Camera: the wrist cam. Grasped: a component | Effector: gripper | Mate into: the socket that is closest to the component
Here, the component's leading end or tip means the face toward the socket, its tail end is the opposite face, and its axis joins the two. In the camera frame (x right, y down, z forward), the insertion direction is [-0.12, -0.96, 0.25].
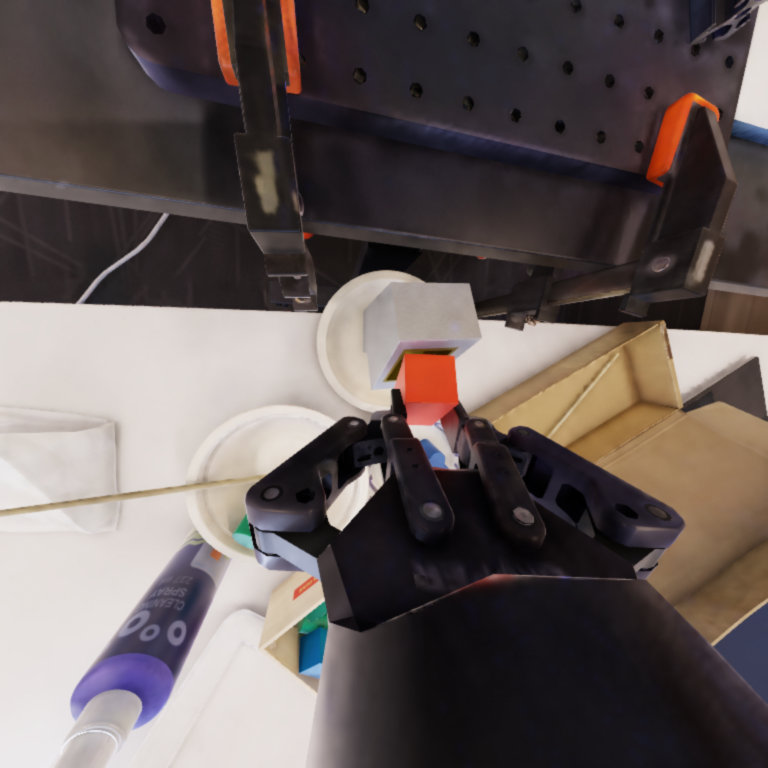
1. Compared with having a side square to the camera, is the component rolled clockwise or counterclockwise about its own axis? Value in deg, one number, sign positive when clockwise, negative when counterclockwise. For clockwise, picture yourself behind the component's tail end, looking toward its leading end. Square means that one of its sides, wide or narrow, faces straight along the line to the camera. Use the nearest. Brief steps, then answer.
Across its leading end, its midline runs from [398, 373] to [440, 375]
Square to the camera, that would run from [398, 375] to [441, 373]
So it's rolled about 12° clockwise
=> 12
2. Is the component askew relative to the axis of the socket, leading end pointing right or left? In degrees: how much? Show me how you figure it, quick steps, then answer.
Leading end at [419, 374]
20 mm back along its center line: [420, 402]
If it were straight, that would be at [424, 403]
The difference has a component of 3.5 px left
At about 1.54 px/mm, that's 3.5 / 1.54 = 2.3 mm
Its tail end leans asin(2.3 / 20) = 7° that way, so its leading end points right
=> 7° right
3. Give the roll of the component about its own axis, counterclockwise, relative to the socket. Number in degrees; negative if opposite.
7
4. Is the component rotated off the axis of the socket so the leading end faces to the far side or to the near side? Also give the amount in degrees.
7° to the far side
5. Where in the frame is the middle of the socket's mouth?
[414, 367]
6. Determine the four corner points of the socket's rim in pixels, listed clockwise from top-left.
[405, 351], [453, 350], [421, 378], [385, 380]
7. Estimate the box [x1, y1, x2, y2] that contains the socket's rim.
[385, 350, 453, 380]
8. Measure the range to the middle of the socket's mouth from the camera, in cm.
18.8 cm
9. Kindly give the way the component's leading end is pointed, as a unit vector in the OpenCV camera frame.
[0.01, -0.94, 0.35]
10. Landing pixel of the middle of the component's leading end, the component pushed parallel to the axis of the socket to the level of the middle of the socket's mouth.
[417, 363]
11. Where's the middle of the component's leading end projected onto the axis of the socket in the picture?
[416, 377]
